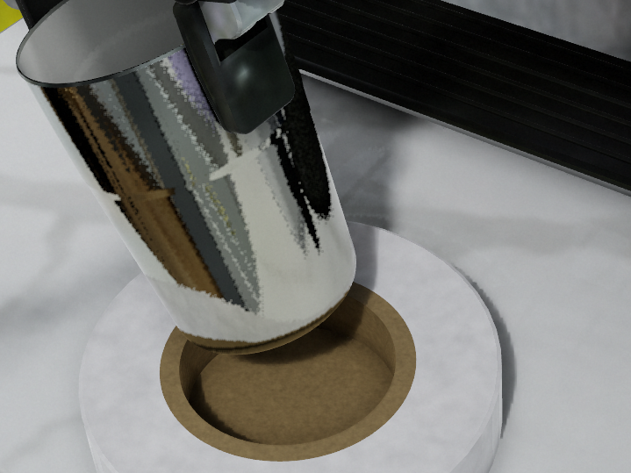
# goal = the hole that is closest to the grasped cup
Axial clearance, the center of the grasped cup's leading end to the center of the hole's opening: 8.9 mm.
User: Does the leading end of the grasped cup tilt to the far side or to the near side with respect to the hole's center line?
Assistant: Near side

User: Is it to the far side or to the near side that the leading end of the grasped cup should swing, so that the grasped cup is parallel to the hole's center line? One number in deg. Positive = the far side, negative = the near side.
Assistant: 12
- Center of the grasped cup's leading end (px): (272, 302)
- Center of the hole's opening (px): (286, 361)
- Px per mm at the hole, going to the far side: 2.6
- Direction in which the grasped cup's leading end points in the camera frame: [0.39, 0.77, 0.50]
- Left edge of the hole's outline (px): (179, 376)
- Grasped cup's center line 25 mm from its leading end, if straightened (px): (264, 239)

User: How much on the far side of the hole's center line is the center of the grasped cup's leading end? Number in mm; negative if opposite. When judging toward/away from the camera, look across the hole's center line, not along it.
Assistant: 15.0

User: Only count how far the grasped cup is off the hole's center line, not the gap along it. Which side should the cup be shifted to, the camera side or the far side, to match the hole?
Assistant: The camera side, 15.0 mm.
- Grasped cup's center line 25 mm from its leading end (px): (240, 234)
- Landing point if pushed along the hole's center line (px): (275, 323)

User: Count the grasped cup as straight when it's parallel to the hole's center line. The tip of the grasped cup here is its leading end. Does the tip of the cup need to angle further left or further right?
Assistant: Further left

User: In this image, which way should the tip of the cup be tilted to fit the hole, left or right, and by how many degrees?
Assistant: Left, 15 degrees
